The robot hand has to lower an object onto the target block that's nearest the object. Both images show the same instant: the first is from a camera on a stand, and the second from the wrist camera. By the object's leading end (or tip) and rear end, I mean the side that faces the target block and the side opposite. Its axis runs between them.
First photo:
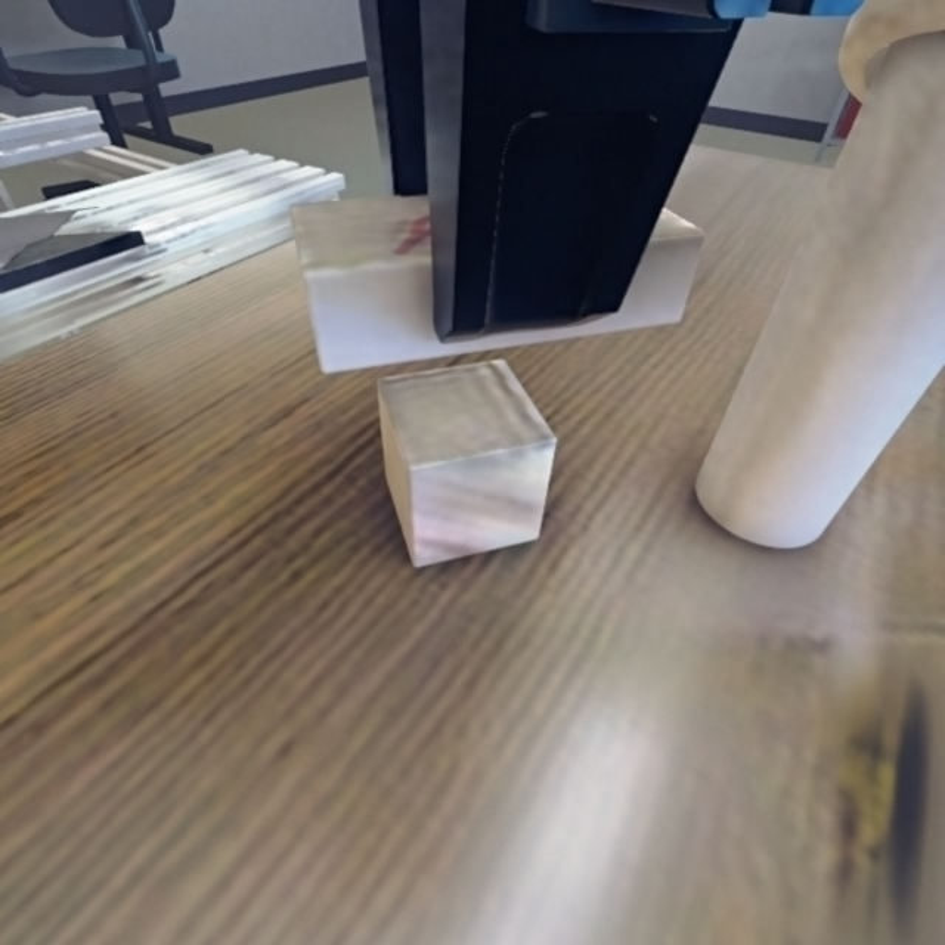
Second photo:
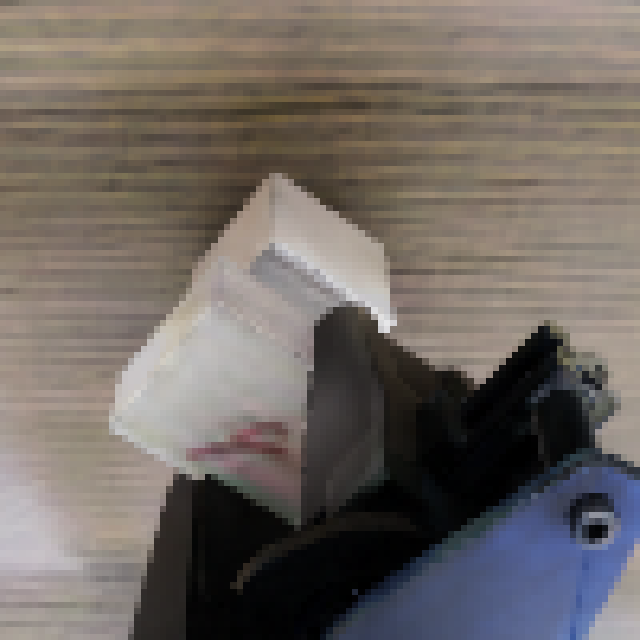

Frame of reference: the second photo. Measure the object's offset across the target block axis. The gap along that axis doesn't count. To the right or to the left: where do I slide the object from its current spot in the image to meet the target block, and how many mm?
To the left, 5 mm

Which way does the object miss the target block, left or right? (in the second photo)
right

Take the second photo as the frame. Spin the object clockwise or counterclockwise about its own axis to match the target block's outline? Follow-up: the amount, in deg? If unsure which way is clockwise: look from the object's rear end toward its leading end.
Counterclockwise, 1 degree

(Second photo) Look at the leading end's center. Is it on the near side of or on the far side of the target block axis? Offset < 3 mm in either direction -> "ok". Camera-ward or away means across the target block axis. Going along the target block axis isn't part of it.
ok

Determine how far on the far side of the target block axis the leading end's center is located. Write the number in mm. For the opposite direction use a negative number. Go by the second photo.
+2

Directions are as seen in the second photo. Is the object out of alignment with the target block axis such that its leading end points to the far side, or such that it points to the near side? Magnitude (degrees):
Far side, 1 degree

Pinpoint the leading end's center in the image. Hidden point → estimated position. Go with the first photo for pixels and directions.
(487, 307)

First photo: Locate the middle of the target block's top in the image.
(461, 405)

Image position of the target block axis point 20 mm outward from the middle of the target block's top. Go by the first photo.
(463, 311)

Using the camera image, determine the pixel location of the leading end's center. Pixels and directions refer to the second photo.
(313, 408)

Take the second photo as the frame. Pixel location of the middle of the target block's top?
(286, 337)

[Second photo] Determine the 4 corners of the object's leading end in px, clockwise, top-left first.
(219, 252), (499, 438), (392, 539), (118, 375)

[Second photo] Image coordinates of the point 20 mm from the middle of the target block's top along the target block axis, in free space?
(285, 402)

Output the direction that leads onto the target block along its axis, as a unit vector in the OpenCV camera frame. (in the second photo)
[0.01, -0.51, 0.86]

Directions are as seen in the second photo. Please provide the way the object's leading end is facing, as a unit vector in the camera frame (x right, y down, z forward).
[-0.01, -0.49, 0.87]

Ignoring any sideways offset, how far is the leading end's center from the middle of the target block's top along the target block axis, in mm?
19 mm

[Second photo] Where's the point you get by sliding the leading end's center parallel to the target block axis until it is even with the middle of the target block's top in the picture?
(312, 345)

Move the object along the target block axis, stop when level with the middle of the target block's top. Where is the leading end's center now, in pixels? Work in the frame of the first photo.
(482, 397)

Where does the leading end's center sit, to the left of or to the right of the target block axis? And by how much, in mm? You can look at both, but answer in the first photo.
Right, 4 mm

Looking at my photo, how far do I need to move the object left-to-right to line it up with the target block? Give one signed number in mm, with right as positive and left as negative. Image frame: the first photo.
-4 mm
